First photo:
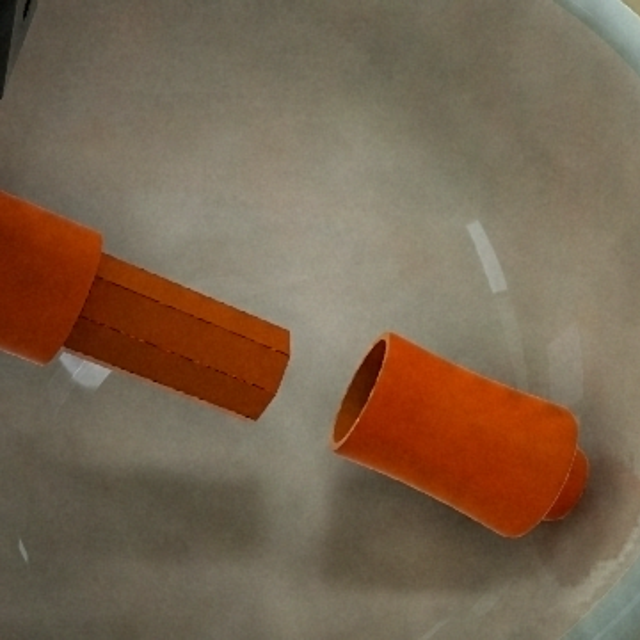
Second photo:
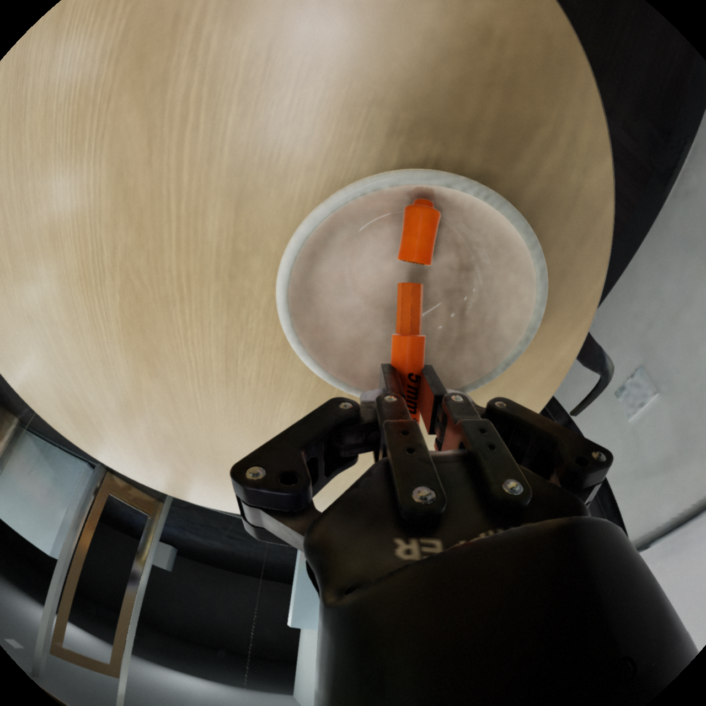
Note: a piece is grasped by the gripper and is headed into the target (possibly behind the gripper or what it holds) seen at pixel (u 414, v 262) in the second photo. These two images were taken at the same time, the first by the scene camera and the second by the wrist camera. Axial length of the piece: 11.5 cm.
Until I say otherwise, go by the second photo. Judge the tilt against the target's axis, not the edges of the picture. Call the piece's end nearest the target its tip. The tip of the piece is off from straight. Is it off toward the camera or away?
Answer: away
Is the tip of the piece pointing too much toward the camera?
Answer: No
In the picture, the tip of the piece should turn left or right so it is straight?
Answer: right
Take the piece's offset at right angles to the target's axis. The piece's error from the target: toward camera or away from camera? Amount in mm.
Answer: Away from camera, 5 mm.
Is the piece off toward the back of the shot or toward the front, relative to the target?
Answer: Toward the back
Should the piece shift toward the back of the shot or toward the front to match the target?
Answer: Toward the front
